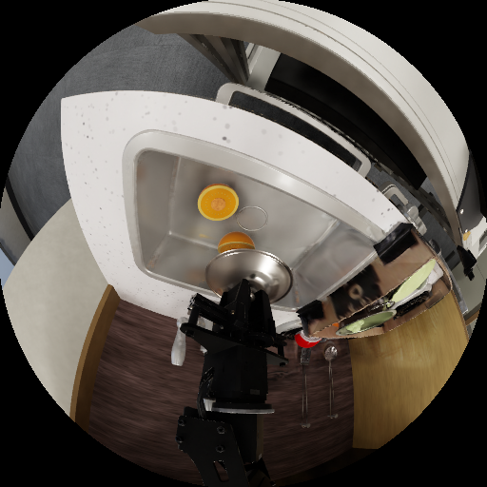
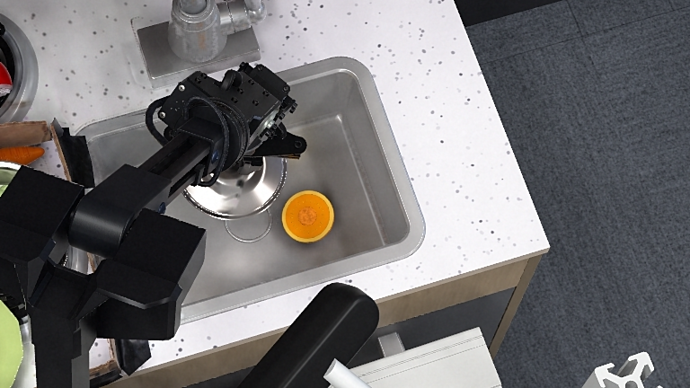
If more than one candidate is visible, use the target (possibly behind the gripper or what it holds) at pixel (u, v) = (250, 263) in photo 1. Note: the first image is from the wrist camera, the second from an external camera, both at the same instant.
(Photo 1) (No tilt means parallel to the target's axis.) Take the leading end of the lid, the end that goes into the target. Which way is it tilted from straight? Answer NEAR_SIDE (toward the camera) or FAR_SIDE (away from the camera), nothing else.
FAR_SIDE

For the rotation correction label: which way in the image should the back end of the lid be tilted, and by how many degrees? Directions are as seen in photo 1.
Right, 2.8°

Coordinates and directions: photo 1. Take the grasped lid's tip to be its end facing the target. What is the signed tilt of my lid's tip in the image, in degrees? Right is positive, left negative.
2.8°

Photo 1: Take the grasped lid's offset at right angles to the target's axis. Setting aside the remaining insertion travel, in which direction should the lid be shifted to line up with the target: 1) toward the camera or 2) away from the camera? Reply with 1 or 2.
1
